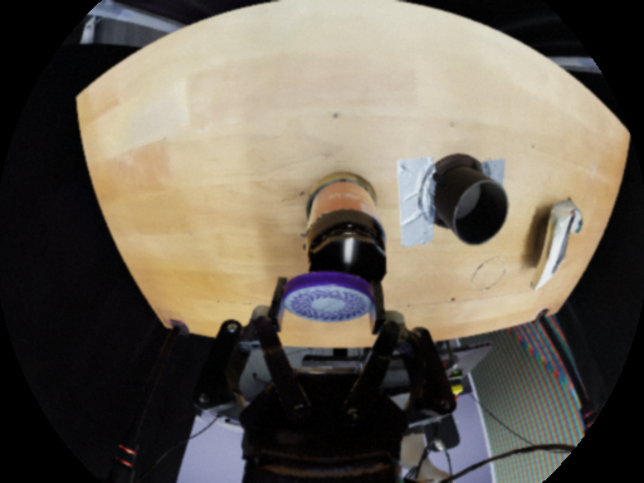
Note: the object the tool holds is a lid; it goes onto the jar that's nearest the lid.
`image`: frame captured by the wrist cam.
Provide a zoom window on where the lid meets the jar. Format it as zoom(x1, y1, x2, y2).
zoom(210, 180, 420, 390)
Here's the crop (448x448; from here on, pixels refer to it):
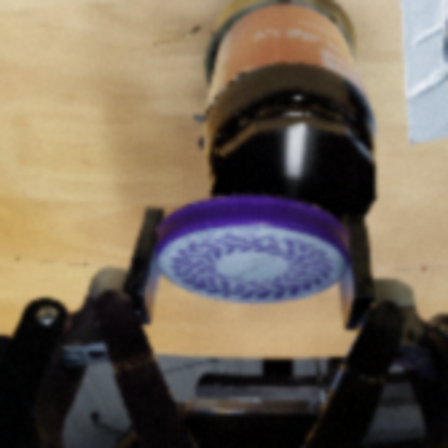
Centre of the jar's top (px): (294,195)
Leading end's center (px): (252,246)
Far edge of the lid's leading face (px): (256,283)
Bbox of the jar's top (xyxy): [209, 124, 376, 253]
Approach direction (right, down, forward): [0.04, -0.55, 0.84]
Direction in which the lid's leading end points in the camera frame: [0.04, -0.76, 0.65]
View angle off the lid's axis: 63°
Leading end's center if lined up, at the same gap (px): (296,226)
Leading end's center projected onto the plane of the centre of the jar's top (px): (253,215)
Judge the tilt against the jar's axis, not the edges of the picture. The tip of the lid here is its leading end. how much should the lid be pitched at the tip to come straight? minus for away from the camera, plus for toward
-16°
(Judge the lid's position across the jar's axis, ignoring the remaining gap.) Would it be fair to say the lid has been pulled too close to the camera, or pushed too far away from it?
pushed
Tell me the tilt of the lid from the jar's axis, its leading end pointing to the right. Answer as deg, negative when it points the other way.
1
